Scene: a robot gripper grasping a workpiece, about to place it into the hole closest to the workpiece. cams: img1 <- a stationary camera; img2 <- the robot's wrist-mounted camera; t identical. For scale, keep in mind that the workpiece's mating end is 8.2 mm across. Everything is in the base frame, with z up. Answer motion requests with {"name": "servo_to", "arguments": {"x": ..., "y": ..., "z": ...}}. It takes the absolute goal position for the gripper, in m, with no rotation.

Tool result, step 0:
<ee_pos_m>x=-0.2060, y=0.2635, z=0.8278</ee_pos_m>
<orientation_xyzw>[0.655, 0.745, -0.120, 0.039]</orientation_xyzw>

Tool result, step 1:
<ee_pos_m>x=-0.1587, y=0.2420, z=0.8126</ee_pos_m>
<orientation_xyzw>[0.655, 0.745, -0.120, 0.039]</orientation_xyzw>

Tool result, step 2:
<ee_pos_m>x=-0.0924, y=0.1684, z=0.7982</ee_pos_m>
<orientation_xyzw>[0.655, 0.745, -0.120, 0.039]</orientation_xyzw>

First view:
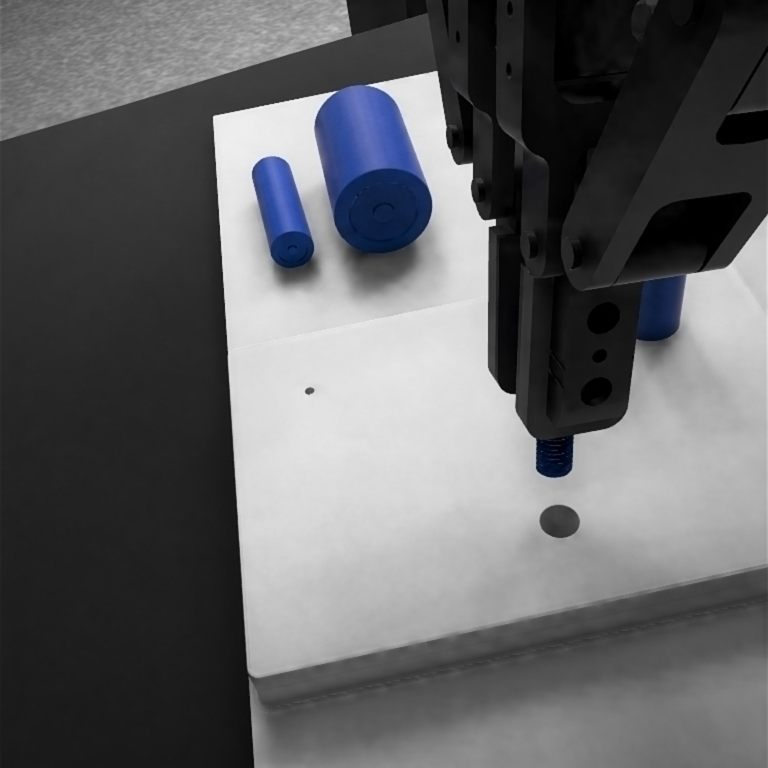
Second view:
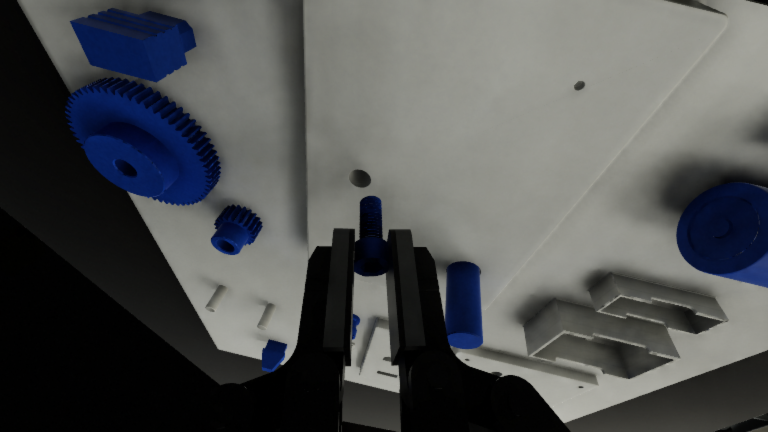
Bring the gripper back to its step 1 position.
{"name": "servo_to", "arguments": {"x": -0.1587, "y": 0.2420, "z": 0.8126}}

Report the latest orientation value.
[0.655, 0.745, -0.120, 0.039]

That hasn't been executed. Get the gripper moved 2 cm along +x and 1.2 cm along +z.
{"name": "servo_to", "arguments": {"x": -0.0724, "y": 0.1684, "z": 0.8102}}

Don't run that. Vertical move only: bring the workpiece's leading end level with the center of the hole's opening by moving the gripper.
{"name": "servo_to", "arguments": {"x": -0.0924, "y": 0.1684, "z": 0.7871}}
